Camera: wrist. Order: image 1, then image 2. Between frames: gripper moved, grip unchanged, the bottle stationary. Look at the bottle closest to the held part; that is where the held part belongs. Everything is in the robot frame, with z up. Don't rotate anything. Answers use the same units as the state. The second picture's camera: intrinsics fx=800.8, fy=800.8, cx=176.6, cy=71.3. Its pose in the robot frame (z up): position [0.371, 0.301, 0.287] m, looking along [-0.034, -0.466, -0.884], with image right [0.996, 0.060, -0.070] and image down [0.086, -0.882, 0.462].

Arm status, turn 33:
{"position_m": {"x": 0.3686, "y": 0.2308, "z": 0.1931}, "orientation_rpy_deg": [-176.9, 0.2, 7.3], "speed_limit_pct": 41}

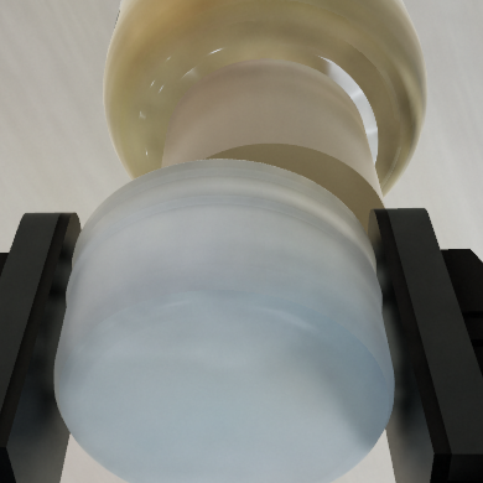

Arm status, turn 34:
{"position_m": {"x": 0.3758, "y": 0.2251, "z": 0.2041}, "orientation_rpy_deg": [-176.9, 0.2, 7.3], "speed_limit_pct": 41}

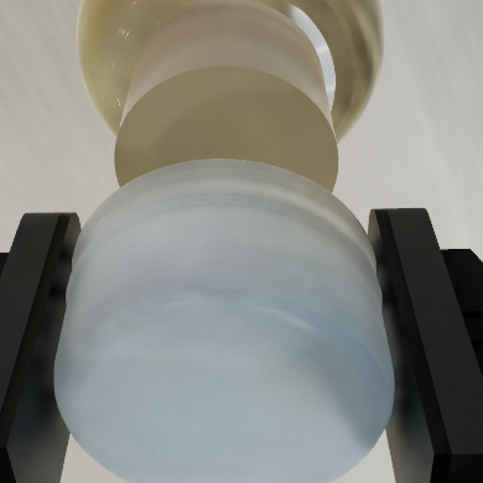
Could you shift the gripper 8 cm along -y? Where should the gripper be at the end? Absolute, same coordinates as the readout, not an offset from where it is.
{"x": 0.3758, "y": 0.1451, "z": 0.2041}

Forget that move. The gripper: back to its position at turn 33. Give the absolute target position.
{"x": 0.3686, "y": 0.2308, "z": 0.1931}
